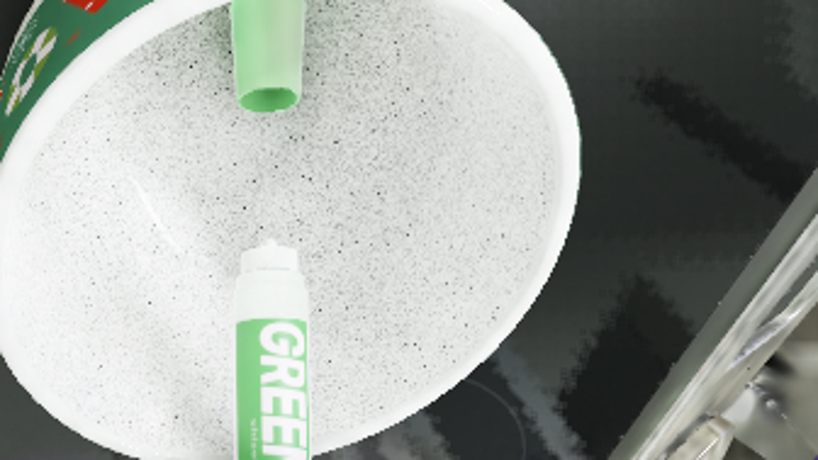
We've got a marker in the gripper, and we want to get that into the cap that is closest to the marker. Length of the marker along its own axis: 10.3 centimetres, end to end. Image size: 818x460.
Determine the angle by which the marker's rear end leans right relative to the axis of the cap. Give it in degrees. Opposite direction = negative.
1

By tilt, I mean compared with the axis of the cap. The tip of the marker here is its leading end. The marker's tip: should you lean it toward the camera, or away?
toward

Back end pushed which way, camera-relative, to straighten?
Away from the camera.

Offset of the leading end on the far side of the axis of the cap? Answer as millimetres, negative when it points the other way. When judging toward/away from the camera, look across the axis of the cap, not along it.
-4.8

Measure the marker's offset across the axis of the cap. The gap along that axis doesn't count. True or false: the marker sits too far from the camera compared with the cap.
False
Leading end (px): [268, 239]
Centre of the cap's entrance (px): [268, 100]
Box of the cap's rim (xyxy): [239, 87, 297, 112]
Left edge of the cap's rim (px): [238, 102]
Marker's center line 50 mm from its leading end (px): [272, 445]
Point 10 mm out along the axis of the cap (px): [268, 140]

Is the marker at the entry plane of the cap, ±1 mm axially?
No
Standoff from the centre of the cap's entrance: 35.6 mm
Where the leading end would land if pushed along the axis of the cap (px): [268, 92]
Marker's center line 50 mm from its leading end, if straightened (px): [269, 445]
